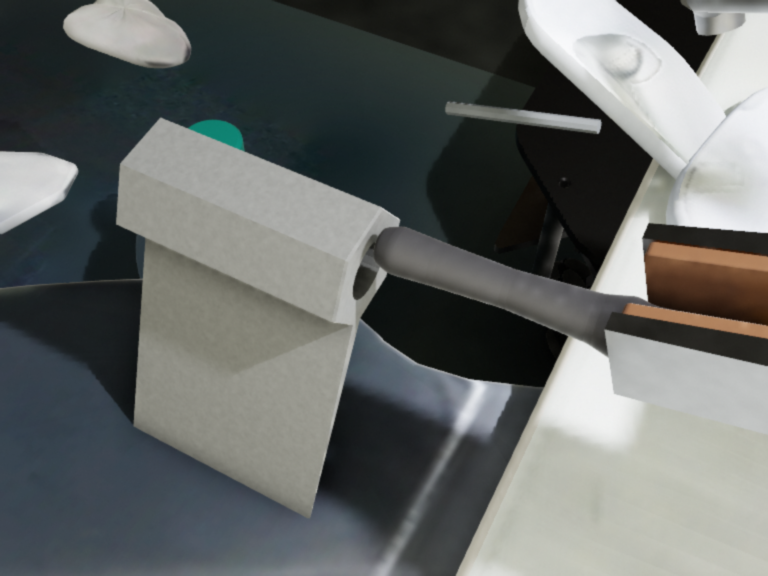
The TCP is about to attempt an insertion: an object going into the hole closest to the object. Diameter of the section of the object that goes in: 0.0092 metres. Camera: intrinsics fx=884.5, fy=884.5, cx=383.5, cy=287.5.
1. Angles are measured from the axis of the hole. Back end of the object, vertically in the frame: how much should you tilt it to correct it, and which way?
3°, down
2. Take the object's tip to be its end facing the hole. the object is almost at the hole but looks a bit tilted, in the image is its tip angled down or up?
its tip is angled down.
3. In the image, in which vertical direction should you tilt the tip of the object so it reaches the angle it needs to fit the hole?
Up
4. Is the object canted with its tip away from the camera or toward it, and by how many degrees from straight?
Tip away from the camera, 3°
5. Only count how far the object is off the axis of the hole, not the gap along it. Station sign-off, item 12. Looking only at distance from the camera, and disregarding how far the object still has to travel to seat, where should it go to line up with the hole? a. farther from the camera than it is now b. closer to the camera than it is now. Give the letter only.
a
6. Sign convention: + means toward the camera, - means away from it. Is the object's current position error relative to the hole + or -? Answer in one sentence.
The error is +.
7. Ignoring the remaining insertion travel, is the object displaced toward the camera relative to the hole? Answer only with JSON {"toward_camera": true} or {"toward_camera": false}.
{"toward_camera": true}
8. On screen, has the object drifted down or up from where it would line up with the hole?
Up
